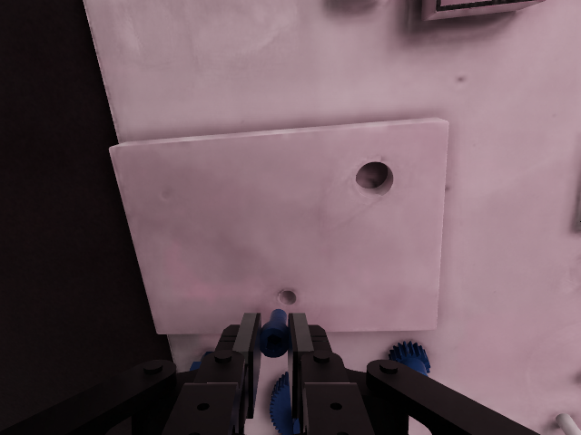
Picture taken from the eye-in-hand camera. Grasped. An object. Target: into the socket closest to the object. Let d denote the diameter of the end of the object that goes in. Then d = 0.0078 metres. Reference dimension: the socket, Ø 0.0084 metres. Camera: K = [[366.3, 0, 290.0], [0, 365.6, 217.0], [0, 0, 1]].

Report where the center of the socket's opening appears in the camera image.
(287, 298)
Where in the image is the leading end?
(278, 316)
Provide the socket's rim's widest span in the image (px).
16 px
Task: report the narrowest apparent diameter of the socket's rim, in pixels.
14 px
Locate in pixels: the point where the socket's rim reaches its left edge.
(279, 296)
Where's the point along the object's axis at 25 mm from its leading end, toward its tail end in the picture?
(273, 341)
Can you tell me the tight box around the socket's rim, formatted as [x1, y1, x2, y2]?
[279, 290, 295, 305]
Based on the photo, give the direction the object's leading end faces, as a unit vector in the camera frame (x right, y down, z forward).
[0.05, -0.12, 0.99]
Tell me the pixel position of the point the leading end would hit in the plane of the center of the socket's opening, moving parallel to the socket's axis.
(283, 294)
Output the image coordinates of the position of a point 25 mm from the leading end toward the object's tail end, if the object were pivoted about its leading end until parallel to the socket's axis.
(271, 354)
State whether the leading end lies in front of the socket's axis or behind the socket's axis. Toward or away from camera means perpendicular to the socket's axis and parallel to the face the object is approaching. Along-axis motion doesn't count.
In front
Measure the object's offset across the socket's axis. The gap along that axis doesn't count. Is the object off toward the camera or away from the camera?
toward the camera
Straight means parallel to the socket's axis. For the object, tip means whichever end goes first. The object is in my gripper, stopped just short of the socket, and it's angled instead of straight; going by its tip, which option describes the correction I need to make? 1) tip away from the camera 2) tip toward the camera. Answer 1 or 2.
2
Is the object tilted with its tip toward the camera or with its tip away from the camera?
It's tilted 14.2° with its tip away from the camera.
